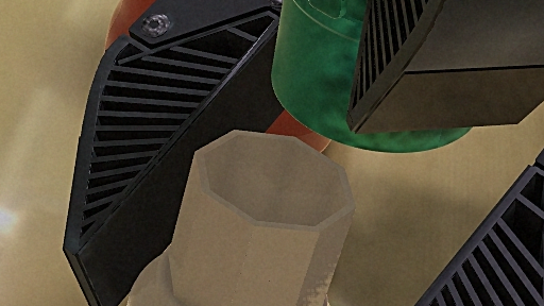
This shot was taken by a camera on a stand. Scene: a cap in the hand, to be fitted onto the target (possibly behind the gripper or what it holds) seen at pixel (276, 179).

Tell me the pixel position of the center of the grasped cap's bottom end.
(376, 90)

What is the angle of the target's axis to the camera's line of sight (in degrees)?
55°

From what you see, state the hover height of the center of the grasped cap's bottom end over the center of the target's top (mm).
22.4 mm

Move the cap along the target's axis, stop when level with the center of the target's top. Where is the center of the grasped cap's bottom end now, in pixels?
(339, 202)

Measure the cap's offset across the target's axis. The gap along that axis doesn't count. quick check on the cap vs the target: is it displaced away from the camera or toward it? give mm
toward the camera, 0.9 mm

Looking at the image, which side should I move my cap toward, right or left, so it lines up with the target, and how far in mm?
Left, 11.0 mm

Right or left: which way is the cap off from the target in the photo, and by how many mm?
Right, 11.0 mm

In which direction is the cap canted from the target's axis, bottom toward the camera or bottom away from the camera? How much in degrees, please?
Away, 3°

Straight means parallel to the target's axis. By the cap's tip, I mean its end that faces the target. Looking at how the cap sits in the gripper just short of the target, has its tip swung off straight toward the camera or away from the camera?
Its tip has swung 3° away from the camera.

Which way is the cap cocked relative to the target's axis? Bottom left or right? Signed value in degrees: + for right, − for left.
6

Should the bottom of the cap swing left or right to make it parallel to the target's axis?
Left
